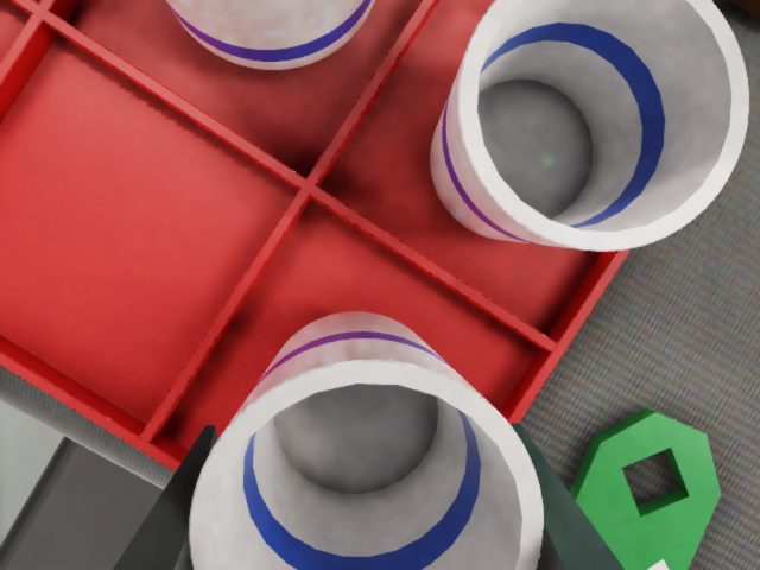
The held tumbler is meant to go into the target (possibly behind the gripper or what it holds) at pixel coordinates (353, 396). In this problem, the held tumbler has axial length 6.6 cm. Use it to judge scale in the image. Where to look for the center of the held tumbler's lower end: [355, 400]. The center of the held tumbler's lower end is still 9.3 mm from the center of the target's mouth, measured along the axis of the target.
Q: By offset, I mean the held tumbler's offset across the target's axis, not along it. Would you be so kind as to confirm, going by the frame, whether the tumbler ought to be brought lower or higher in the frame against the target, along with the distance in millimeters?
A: Lower, 1.1 mm
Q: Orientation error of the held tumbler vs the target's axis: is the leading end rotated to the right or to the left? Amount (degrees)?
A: left, 1°
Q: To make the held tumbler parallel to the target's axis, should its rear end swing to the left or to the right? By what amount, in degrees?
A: left, 1°
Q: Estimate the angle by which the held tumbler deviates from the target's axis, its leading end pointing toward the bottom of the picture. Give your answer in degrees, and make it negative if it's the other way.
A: -5
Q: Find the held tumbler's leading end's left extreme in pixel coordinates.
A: [263, 401]
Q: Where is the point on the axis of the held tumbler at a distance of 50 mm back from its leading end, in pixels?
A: [364, 487]
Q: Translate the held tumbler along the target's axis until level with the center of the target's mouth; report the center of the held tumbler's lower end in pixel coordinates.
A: [354, 392]
